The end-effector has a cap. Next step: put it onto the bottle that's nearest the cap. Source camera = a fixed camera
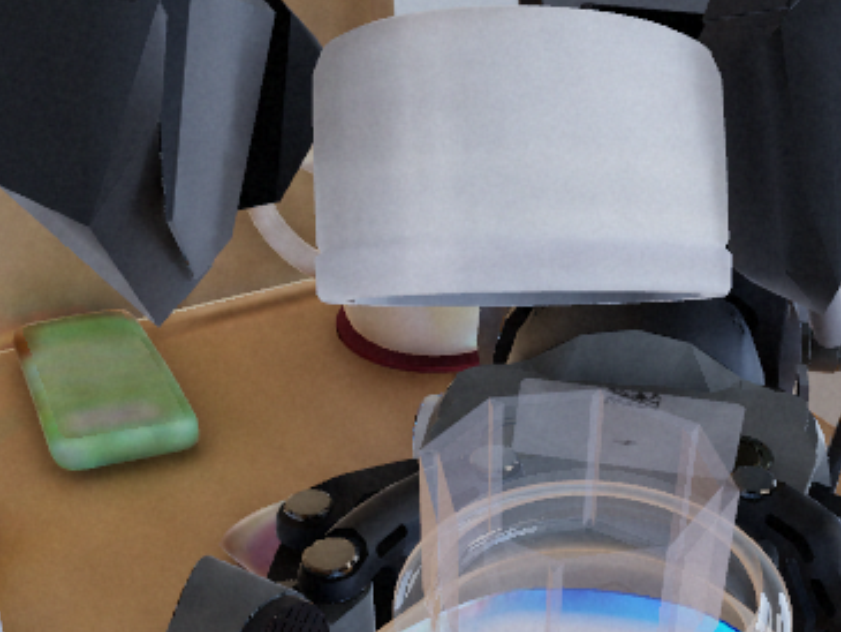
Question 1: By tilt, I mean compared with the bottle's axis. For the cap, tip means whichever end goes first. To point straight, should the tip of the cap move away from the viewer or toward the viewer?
away

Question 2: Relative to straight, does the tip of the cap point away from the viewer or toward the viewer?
toward

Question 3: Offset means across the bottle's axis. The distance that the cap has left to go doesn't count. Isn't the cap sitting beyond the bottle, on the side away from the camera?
Yes

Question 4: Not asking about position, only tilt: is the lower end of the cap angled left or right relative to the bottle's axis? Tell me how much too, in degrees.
right, 4°

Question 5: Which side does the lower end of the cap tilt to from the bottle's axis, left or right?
right
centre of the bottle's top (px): (578, 470)
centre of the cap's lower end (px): (528, 299)
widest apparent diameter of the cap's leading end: 413 px
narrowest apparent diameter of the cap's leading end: 16 px
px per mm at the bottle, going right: 13.2
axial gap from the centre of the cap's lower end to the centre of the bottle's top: 11.6 mm
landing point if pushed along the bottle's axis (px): (524, 431)
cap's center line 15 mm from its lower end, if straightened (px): (534, 96)
